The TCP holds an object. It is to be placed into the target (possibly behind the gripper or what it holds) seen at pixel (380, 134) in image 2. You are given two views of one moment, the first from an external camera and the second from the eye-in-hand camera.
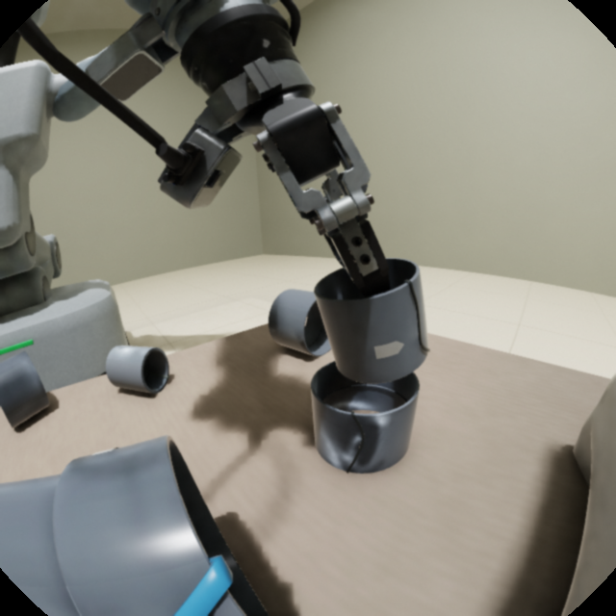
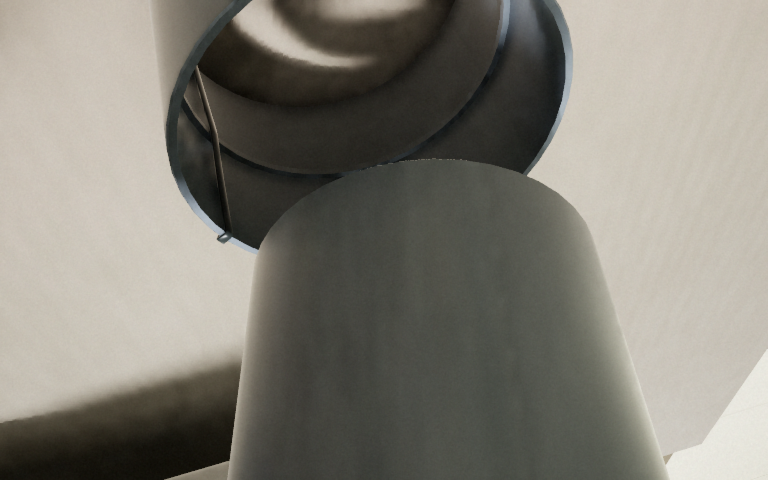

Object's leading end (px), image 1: (382, 353)
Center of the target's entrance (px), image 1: (365, 381)
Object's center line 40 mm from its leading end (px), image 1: (373, 305)
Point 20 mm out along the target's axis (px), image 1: (365, 359)
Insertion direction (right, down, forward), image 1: [0.07, 0.95, 0.29]
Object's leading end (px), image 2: (425, 284)
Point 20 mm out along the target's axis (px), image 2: (407, 198)
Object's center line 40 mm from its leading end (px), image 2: (441, 466)
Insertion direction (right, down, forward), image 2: [-0.27, -0.74, 0.62]
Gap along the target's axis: 30.4 mm
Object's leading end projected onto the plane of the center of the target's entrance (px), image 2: (385, 183)
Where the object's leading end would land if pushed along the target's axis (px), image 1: (380, 387)

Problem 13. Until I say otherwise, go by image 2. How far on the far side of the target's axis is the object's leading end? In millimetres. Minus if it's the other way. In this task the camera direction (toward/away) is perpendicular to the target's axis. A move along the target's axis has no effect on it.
15.2

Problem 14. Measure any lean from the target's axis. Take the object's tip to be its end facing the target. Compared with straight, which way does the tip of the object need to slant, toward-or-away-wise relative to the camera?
Toward the camera

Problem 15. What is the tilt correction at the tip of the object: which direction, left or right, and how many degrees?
Left, 13°
